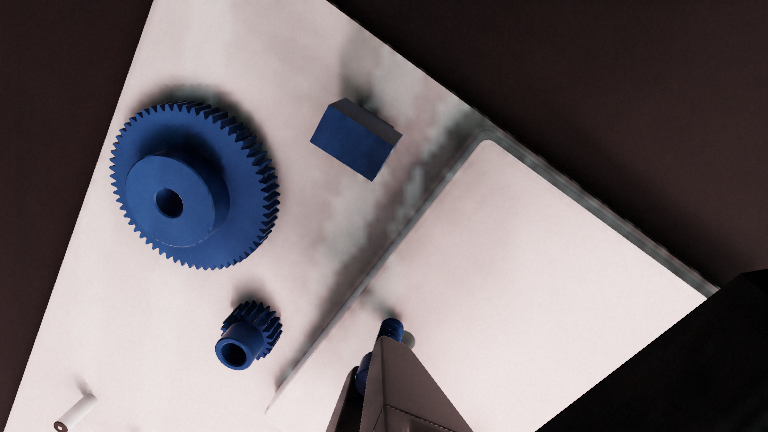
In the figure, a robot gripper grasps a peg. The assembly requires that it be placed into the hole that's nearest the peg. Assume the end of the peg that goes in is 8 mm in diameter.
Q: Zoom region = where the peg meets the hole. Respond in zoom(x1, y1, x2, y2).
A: zoom(330, 260, 440, 370)
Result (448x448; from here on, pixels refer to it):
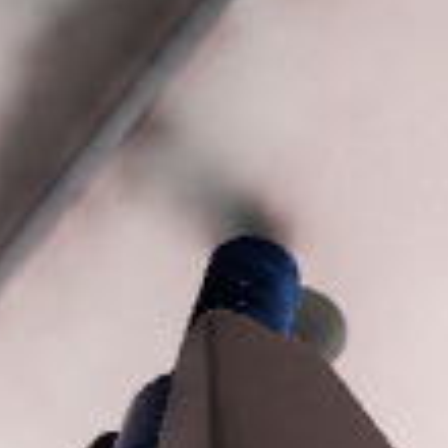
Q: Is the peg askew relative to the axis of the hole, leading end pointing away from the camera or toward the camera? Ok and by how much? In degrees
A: 0°
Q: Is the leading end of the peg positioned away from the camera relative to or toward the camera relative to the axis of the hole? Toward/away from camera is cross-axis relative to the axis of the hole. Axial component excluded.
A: Toward
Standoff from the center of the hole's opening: 2.8 mm
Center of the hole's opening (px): (295, 328)
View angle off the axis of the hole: 39°
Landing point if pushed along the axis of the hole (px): (260, 253)
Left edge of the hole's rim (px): (246, 313)
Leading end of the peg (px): (254, 272)
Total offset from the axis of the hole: 8.1 mm
